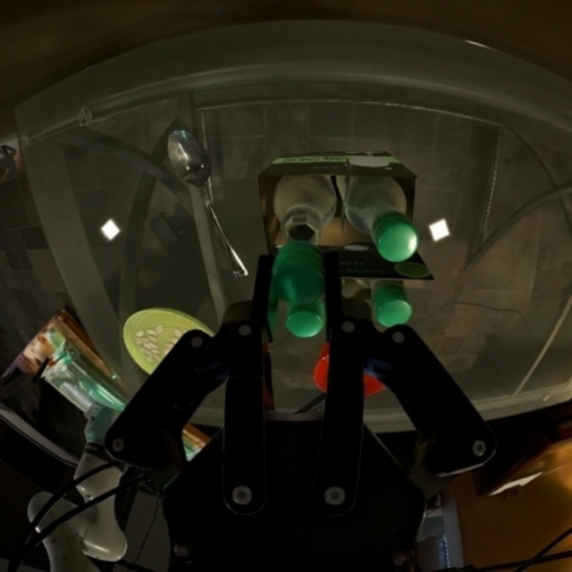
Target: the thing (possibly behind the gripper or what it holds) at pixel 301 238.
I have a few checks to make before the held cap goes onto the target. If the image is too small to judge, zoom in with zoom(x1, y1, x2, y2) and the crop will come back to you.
zoom(260, 200, 370, 310)
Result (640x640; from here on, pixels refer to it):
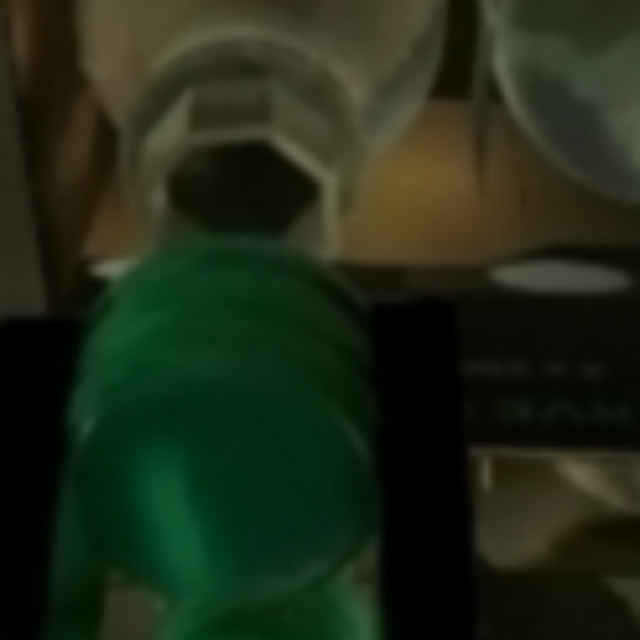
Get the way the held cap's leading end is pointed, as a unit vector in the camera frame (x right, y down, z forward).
[0.07, -0.61, 0.79]
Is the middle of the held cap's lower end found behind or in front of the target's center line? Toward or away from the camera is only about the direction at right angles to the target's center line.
behind
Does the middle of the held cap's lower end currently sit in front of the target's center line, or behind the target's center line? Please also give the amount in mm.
behind, 1.6 mm
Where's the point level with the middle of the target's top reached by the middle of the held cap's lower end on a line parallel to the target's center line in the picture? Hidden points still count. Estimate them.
[243, 237]
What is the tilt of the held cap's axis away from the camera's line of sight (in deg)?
33 degrees
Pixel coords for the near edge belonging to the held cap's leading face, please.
[244, 230]
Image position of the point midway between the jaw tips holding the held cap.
[233, 396]
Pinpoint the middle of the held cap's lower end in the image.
[233, 365]
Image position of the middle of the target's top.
[239, 221]
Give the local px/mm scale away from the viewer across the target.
9.6
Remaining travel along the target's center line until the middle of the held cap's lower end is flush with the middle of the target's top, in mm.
25.2 mm
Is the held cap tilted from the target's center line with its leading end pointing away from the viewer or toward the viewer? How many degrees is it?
toward, 4 degrees
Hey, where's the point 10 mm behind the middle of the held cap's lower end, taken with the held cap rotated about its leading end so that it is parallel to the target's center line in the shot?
[228, 428]
